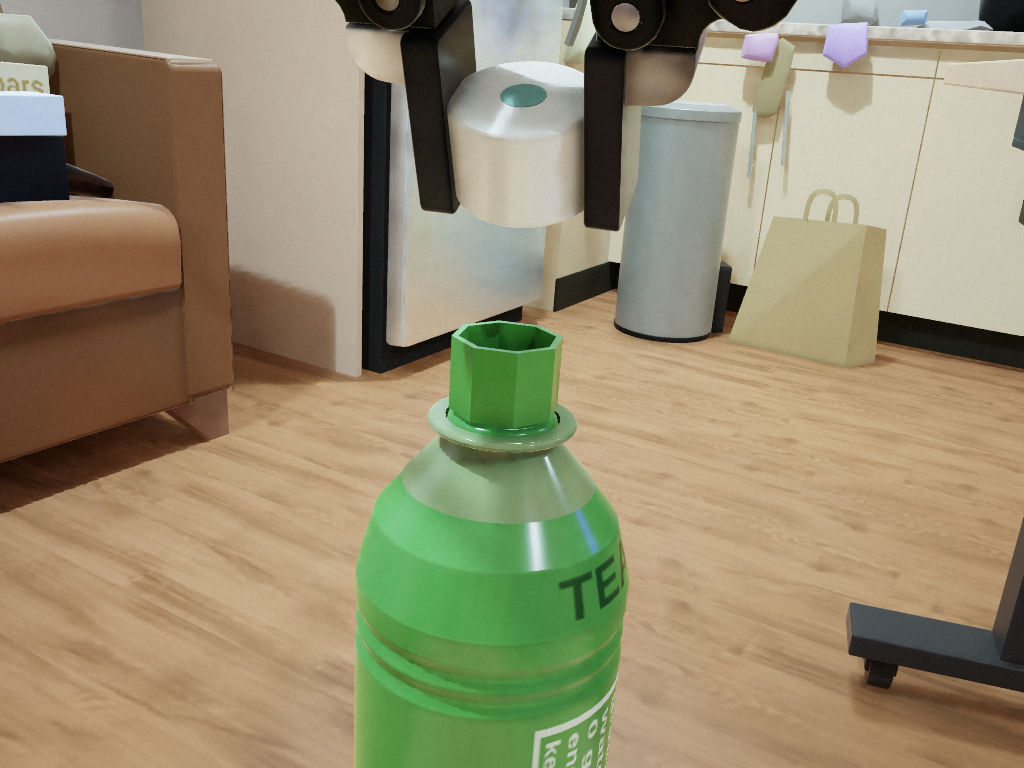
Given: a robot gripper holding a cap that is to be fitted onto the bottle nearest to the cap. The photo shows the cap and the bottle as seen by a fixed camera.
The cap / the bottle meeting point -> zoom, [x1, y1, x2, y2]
[330, 50, 720, 440]
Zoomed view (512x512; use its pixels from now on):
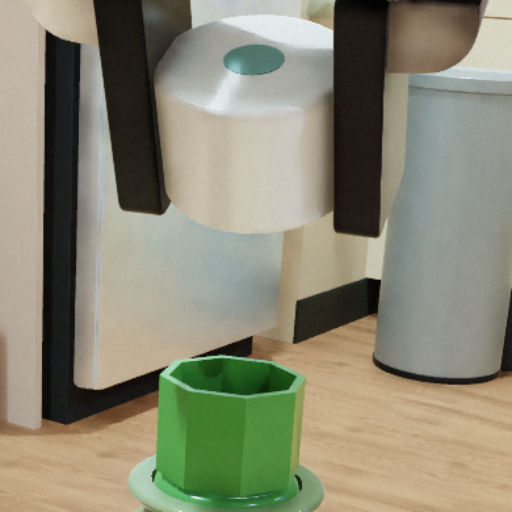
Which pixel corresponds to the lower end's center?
(259, 180)
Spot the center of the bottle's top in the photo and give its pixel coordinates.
(233, 375)
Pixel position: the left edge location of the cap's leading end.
(165, 182)
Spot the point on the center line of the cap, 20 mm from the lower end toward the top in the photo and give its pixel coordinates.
(254, 63)
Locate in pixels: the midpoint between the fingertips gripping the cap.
(263, 193)
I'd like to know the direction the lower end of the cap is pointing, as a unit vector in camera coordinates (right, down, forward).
[0.05, 0.71, 0.71]
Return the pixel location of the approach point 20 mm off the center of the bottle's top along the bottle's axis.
(241, 257)
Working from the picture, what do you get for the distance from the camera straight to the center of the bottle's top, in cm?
20.4 cm
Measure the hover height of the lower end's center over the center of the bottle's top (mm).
32.4 mm
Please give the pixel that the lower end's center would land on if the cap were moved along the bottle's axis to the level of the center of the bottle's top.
(245, 376)
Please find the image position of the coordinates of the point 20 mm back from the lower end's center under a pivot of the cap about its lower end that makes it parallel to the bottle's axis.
(268, 47)
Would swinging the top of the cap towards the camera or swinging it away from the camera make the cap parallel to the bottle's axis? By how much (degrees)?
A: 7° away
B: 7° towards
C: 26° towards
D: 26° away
D
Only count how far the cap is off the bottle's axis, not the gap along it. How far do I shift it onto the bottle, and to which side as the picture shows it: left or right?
2.1 mm to the left
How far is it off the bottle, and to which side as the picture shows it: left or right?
2.1 mm to the right
